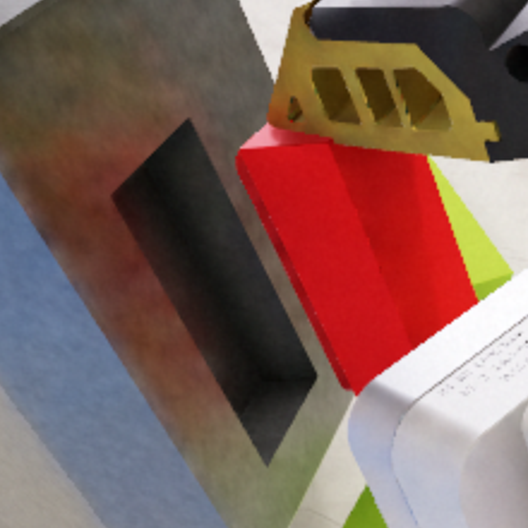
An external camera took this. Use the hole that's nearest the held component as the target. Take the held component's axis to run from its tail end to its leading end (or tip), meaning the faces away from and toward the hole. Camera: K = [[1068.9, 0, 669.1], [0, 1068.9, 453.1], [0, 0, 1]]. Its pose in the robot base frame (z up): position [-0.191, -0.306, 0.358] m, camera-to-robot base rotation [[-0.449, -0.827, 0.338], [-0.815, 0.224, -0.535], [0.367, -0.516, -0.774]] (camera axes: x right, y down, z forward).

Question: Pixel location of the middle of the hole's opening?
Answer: (229, 299)
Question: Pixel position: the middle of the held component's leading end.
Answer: (320, 253)
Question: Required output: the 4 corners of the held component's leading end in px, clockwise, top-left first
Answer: (229, 157), (294, 97), (392, 327), (344, 396)
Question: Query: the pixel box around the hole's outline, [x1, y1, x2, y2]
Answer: [109, 116, 318, 468]
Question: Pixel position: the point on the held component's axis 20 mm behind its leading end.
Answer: (402, 249)
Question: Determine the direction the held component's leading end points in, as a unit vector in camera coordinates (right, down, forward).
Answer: [-0.96, -0.01, 0.28]
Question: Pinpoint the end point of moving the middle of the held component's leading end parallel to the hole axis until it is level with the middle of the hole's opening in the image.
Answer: (270, 259)
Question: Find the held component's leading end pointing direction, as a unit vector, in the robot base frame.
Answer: [0.54, 0.63, -0.56]
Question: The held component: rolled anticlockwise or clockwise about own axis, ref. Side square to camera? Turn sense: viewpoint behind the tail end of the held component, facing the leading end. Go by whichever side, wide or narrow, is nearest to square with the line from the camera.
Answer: Anticlockwise
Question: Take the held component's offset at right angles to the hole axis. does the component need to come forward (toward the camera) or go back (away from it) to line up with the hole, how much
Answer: forward, 18.3 mm
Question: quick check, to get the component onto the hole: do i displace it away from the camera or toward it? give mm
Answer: toward the camera, 18.3 mm
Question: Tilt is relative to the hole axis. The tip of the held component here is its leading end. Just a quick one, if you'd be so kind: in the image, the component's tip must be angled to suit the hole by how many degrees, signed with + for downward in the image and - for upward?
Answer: +4°
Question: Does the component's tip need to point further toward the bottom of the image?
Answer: Yes
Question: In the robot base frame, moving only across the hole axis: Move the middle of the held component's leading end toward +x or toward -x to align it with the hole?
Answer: -x
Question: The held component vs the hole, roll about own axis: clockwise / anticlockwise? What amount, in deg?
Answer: 0°
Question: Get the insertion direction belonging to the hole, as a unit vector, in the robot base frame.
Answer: [0.44, 0.71, -0.55]
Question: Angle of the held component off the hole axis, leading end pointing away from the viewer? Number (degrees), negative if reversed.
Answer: 6
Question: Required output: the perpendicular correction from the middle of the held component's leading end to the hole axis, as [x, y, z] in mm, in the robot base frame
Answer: [-13.6, 13.0, 5.9]
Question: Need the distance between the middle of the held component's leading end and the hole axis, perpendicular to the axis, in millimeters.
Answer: 19.7 mm
